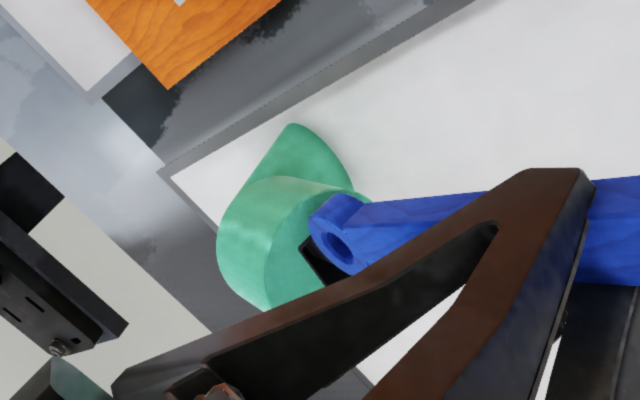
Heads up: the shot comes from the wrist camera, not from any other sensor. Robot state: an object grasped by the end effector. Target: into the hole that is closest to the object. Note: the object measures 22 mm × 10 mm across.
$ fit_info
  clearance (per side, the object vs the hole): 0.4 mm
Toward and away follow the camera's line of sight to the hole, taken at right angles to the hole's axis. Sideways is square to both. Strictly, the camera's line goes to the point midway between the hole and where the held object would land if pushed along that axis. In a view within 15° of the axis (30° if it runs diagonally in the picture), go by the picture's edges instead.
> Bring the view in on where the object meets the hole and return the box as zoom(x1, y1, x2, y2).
zoom(240, 100, 470, 330)
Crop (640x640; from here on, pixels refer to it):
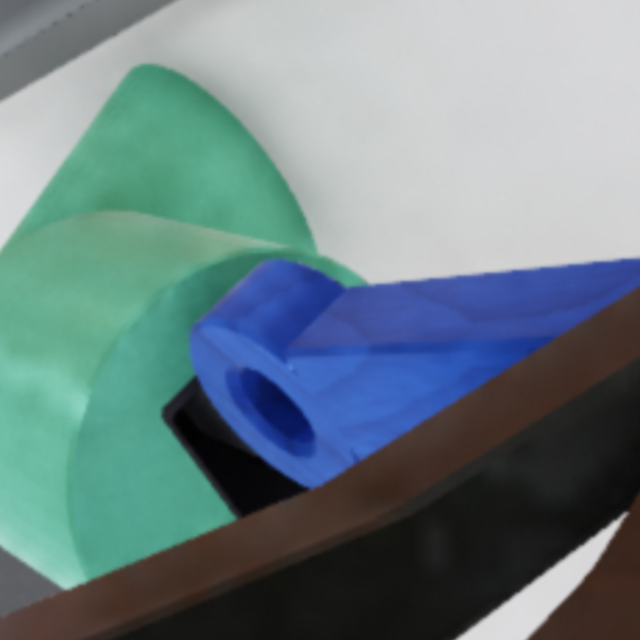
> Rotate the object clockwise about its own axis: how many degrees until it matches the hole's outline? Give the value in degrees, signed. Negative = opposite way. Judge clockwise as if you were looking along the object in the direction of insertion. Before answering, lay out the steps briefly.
Across its leading end, its midline runs from x=217, y=336 to x=278, y=420
Matched to the hole, that would run from x=215, y=338 to x=280, y=418
So it's rolled about 3° clockwise
Answer: -3
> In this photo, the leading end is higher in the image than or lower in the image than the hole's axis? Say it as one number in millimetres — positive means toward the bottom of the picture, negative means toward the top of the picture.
-7.2
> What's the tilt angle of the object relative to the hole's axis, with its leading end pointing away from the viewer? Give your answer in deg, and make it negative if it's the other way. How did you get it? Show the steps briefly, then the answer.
Leading end at x=247, y=378
30 mm back along its center line: x=421, y=376
If it were straight, that would be at x=432, y=445
The difference has a component of 30.5 px toward the viewer
At about 8.9 px/mm, that's 30.5 / 8.9 = 3.4 mm
Its tail end leans asin(3.4 / 30) = 7° that way, so its leading end points away from the viewer
Answer: 7
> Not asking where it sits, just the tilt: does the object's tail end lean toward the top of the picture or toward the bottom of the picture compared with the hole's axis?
up
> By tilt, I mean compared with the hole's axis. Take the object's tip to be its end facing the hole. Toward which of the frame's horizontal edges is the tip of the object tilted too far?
Toward the bottom edge
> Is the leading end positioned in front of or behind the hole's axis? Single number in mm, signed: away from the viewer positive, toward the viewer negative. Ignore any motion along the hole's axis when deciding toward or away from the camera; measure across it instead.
-8.0
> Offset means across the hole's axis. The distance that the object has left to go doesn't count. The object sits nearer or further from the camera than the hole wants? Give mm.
Nearer, 8.0 mm.
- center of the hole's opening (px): x=260, y=458
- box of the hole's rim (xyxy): [169, 347, 345, 566]
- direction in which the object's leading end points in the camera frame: [-0.48, 0.06, 0.87]
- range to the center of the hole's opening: 17.7 cm
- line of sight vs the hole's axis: 36°
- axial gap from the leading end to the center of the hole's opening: 4.0 mm
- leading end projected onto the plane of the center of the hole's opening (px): x=227, y=371
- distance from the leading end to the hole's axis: 10.8 mm
